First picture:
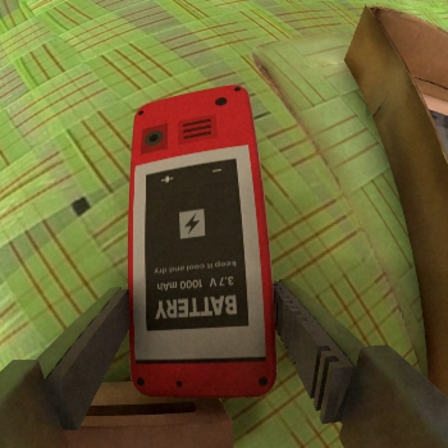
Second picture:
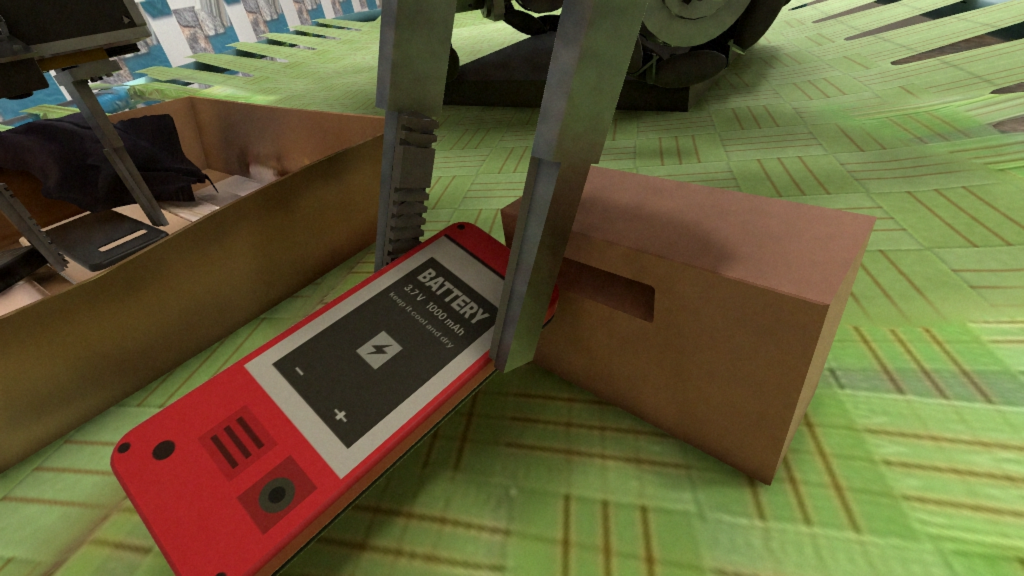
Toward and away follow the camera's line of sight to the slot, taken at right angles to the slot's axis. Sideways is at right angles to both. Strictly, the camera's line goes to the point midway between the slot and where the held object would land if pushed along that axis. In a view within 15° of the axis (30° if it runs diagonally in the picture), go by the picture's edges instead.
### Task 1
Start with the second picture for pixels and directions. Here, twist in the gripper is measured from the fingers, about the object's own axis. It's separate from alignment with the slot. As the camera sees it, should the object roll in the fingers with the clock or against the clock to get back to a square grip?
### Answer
against the clock

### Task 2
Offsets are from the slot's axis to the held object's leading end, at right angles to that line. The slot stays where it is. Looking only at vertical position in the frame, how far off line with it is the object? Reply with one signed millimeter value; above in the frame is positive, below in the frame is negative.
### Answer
+18.8 mm

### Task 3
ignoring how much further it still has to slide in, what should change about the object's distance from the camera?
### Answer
make it closer

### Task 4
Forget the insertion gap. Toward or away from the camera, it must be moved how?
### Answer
Toward the camera

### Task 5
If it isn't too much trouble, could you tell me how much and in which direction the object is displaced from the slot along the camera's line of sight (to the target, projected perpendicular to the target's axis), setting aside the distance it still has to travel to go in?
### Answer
18.4 mm away from the camera

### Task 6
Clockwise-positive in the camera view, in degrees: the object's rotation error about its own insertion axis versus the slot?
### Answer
19°

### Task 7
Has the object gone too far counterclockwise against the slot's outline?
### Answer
No

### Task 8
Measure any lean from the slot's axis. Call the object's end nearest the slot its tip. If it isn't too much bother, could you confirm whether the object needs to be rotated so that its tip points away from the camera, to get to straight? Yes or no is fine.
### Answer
Yes
